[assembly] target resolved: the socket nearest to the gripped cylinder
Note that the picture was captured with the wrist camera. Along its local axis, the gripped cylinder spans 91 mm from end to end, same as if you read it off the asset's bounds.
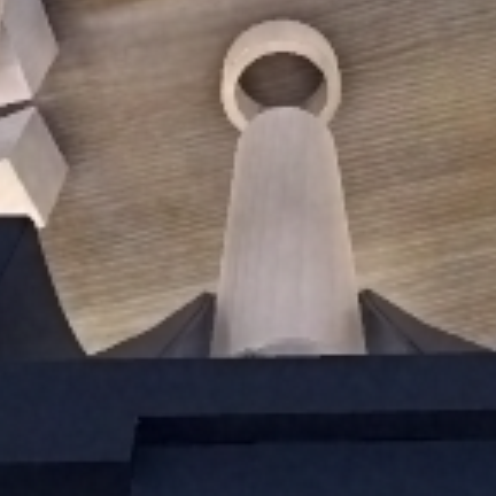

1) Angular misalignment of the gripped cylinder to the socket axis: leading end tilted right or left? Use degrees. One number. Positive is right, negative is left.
1
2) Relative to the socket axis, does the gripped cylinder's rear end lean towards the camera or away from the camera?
towards
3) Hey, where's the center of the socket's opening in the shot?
x=281, y=93
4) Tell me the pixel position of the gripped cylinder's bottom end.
x=285, y=154
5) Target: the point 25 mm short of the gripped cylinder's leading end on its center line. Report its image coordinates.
x=286, y=201
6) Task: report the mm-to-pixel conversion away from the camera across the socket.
2.5
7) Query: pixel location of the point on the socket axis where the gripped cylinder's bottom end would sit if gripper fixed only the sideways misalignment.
x=284, y=154
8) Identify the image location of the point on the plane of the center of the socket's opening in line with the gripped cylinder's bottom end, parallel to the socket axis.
x=282, y=93
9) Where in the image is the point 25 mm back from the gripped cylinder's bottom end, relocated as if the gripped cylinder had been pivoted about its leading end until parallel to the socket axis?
x=289, y=216
